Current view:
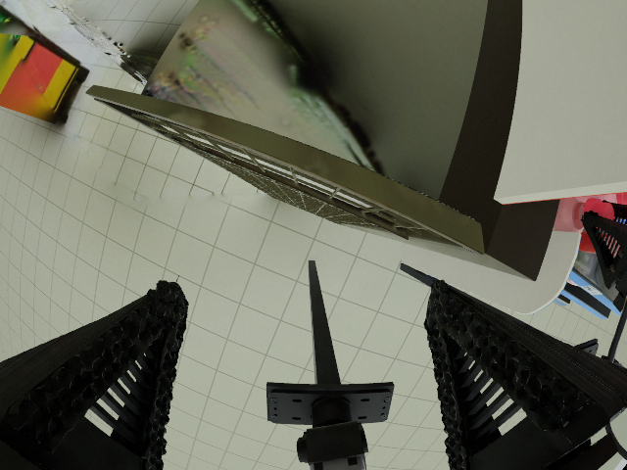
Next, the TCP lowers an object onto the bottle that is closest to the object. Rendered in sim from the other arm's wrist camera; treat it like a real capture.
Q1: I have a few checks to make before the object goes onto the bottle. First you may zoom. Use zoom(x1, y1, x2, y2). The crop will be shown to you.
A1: zoom(527, 170, 627, 270)
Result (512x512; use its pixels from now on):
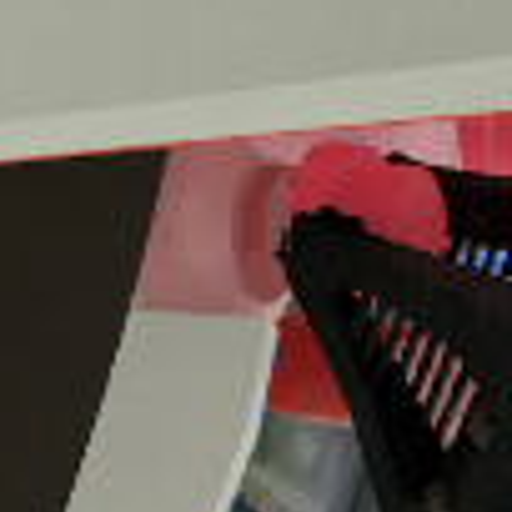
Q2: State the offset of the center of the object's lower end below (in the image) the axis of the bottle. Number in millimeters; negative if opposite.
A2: -1.3
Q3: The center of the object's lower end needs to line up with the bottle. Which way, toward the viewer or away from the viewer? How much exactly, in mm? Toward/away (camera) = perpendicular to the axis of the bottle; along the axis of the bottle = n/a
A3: Hard to tell from this view: probably between 0.0 mm and 11.0 mm away. A closer look or another angle would help.
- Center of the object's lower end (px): (328, 224)
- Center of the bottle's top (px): (296, 229)
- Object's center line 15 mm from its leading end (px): (378, 230)
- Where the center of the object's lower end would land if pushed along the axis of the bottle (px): (281, 222)
